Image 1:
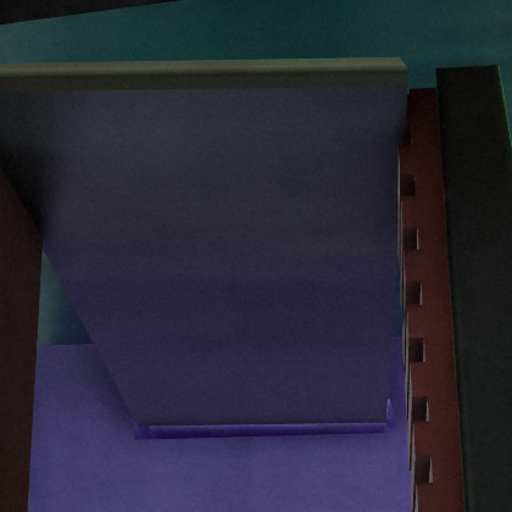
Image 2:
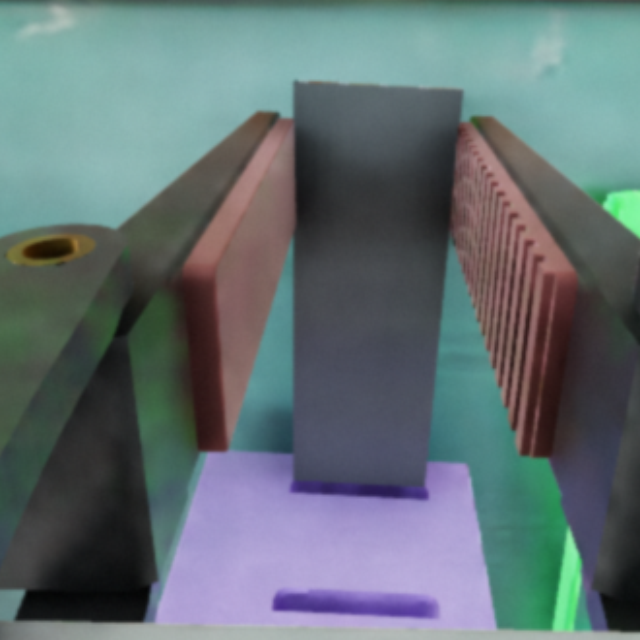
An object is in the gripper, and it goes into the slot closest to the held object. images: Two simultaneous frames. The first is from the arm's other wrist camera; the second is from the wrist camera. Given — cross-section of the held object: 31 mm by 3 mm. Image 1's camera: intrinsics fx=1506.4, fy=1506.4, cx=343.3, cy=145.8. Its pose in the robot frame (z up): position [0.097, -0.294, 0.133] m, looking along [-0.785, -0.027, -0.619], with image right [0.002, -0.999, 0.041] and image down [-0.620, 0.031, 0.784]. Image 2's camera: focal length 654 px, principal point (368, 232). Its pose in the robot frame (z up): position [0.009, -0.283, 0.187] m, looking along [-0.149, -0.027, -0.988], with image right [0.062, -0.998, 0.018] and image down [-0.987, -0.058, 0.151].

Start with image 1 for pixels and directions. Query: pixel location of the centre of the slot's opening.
(264, 416)
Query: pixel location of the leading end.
(262, 412)
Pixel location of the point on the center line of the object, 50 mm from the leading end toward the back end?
(231, 278)
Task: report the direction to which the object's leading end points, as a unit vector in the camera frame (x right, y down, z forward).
[0.01, 0.42, 0.91]
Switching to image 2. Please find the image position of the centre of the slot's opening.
(359, 488)
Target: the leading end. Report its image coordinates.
(359, 479)
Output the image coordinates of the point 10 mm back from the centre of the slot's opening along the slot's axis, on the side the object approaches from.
(362, 456)
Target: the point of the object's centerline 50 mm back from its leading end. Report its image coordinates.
(368, 292)
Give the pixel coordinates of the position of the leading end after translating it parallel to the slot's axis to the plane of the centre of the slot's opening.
(358, 488)
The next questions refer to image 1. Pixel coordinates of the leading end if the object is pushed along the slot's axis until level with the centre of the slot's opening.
(263, 418)
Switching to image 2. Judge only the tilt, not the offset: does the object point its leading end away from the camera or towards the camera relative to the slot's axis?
towards
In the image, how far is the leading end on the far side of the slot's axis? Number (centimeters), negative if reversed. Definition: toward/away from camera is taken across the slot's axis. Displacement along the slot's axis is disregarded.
0.0
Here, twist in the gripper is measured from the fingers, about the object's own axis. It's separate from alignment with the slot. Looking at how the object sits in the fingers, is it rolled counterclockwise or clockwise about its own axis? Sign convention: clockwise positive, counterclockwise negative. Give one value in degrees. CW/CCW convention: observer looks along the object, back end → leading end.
1
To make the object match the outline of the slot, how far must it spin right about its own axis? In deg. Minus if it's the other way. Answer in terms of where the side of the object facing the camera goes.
1
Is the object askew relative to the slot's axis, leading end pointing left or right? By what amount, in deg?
right, 1 degree
